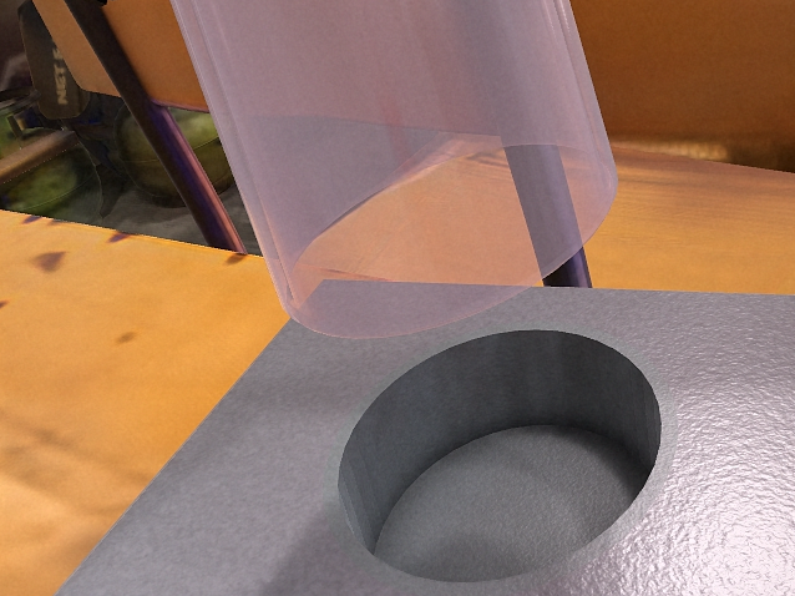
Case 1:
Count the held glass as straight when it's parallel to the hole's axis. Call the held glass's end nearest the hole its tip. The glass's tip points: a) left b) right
b
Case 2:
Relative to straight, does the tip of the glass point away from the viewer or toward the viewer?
toward
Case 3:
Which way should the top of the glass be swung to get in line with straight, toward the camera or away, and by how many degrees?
Toward the camera, 2°
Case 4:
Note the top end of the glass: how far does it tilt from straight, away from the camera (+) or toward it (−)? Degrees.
2°
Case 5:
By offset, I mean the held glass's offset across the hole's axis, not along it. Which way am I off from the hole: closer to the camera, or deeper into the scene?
Deeper into the scene.
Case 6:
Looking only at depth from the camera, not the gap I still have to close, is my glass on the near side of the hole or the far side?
It's on the far side.
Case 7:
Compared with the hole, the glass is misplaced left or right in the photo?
Left
